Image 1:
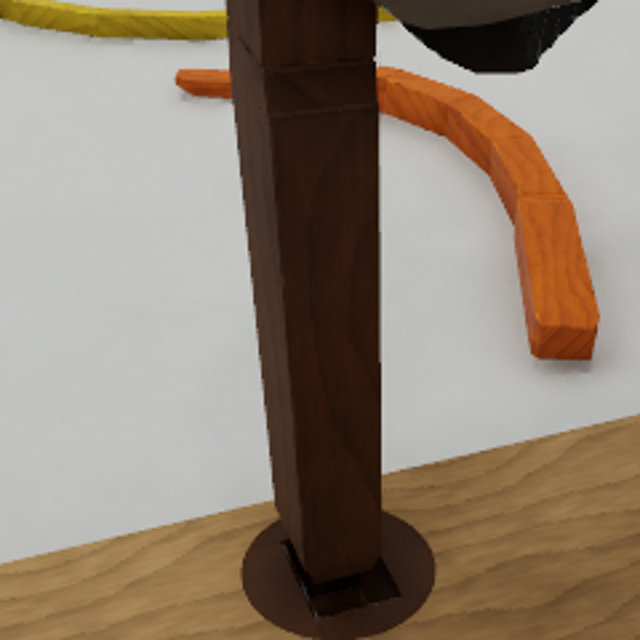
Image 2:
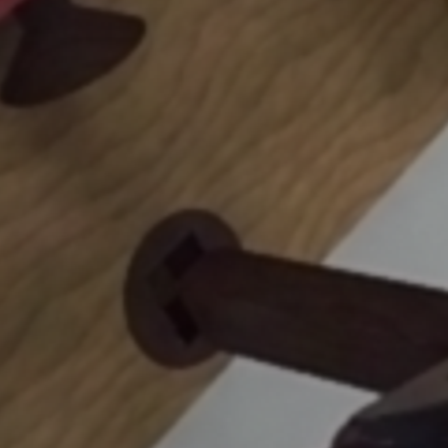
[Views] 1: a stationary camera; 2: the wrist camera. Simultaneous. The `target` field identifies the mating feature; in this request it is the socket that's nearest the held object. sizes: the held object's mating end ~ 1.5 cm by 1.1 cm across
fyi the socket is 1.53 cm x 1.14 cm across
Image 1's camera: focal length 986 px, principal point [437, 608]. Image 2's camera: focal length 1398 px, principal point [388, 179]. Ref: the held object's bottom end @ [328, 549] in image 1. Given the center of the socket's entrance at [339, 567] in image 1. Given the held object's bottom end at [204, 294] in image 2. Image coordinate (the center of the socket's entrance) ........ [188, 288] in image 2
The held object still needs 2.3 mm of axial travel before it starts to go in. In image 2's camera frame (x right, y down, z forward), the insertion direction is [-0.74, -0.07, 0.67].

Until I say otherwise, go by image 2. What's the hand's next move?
Shift the held object 2 mm toward the viewer. Then slide it straight in.
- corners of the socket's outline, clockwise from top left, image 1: [283, 542], [359, 523], [397, 594], [316, 616]
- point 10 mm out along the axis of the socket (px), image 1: [336, 515]
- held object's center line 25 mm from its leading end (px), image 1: [320, 401]
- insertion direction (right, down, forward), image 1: [-0.04, 0.68, 0.73]
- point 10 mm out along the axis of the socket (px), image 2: [226, 296]
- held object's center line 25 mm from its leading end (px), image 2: [307, 318]
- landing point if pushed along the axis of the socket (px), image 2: [196, 292]
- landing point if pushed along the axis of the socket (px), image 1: [329, 561]
